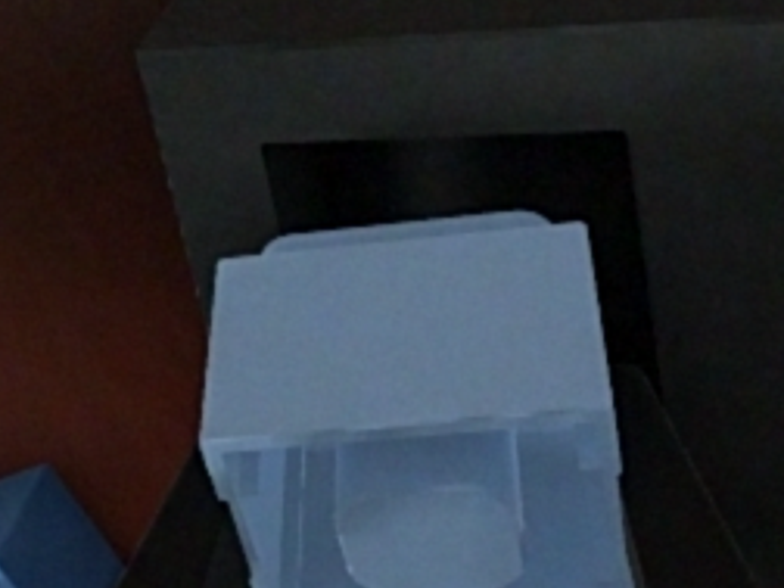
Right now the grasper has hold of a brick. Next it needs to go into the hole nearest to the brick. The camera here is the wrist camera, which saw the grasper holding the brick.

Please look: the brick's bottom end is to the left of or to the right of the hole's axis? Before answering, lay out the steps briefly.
Leading end at (423, 318), hole at (464, 291)
Gap along the axis ≈ 4.6 mm
Pushed straight in, it lands at (431, 288)
Its miss has a component of 32.3 px to the left
Scale that way ≈ 10.67 px/mm
Offset = 32.3 / 10.67 = 3.0 mm
Answer: left
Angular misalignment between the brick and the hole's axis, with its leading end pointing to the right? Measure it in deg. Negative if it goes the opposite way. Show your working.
Leading end at (423, 318)
20 mm back along its center line: (429, 505)
If it were straight, that would be at (380, 467)
The difference has a component of 57.3 px to the right
At about 12.3 px/mm, that's 57.3 / 12.3 = 4.7 mm
Its rear end leans asin(4.7 / 20) = 14° that way, so its leading end points to the left
Answer: -14
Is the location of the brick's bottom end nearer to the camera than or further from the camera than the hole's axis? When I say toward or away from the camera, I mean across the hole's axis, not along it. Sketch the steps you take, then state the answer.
Leading end at (423, 318), hole at (464, 291)
Gap along the axis ≈ 4.6 mm
Pushed straight in, it lands at (431, 288)
Its miss has a component of 7.3 px further from the camera
Scale that way ≈ 8.43 px/mm
Offset = 7.3 / 8.43 = 0.9 mm
Answer: further
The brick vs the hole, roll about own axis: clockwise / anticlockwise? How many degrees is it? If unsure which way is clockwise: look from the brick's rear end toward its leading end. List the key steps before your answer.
Across its leading end, its midline runs from (283, 331) to (566, 304)
Matched to the hole, that would run from (284, 334) to (566, 301)
So it's rolled about 2° clockwise
Answer: clockwise, 2°
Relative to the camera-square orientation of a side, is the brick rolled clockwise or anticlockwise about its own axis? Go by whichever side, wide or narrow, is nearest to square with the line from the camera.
anticlockwise
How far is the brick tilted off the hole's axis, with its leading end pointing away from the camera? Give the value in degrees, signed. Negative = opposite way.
-9
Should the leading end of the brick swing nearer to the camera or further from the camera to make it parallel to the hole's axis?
further
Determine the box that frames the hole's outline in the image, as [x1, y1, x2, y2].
[259, 130, 668, 437]
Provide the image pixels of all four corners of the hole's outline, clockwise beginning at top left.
(259, 143), (625, 130), (668, 437), (325, 429)
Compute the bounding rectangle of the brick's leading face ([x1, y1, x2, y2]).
[254, 202, 580, 420]
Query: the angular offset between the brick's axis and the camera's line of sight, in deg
49°
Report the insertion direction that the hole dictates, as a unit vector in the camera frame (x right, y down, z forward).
[0.27, -0.40, 0.87]
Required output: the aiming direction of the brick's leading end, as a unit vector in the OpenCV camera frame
[0.06, -0.58, 0.81]
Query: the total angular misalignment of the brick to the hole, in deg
16°
